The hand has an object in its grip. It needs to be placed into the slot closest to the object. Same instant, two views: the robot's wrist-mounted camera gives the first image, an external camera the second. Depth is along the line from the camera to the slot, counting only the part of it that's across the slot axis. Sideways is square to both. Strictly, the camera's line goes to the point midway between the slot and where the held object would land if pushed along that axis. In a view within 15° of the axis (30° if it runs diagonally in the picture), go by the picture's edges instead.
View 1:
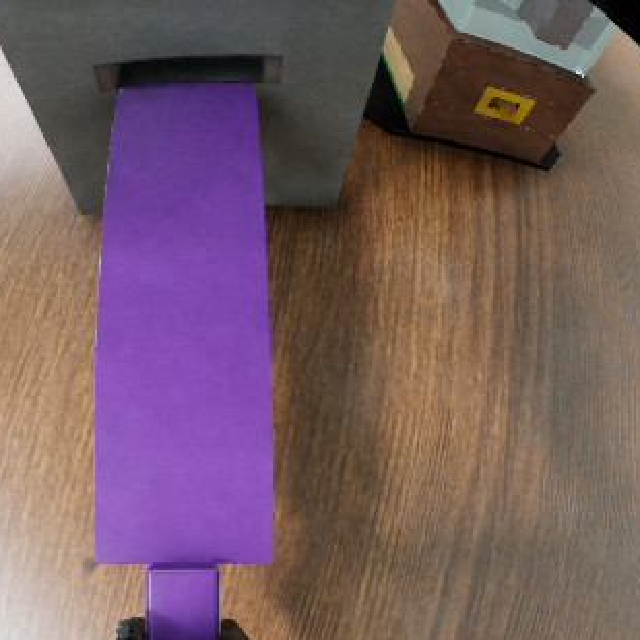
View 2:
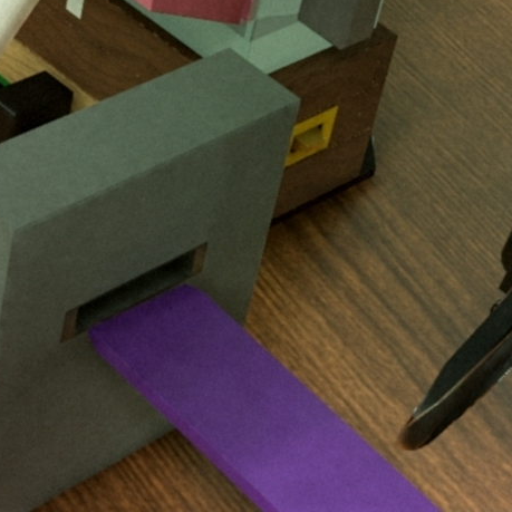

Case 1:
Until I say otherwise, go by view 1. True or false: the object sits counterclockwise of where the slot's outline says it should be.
False.
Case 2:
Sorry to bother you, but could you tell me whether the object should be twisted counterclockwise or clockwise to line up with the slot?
Counterclockwise
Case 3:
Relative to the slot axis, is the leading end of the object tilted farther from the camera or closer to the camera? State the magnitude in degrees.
Closer, 5°
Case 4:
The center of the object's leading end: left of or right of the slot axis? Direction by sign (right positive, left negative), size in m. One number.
-0.0001
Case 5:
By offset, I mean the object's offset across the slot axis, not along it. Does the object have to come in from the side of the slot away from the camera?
Yes
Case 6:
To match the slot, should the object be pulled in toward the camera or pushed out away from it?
Pulled in
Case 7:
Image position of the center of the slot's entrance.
(187, 70)
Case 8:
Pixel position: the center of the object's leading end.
(186, 84)
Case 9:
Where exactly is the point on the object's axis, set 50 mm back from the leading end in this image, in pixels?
(183, 241)
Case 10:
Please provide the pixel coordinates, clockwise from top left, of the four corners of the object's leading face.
(121, 84), (252, 81), (251, 88), (122, 90)
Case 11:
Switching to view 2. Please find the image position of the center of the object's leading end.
(136, 307)
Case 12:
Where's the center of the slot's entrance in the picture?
(136, 291)
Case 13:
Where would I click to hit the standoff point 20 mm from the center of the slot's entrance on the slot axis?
(194, 339)
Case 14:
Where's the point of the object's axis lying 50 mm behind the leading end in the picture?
(282, 444)
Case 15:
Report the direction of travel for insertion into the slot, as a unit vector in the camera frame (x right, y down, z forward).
[-0.71, -0.53, 0.45]
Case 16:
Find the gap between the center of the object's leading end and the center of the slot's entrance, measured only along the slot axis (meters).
0.0017 m
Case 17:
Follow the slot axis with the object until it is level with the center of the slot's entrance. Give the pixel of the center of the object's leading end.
(132, 303)
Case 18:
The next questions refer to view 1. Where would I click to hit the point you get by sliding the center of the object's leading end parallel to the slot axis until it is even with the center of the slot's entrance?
(186, 80)
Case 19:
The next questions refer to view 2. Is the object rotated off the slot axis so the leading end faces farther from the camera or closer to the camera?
Closer
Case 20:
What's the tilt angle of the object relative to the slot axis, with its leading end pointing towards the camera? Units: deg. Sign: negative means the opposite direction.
4
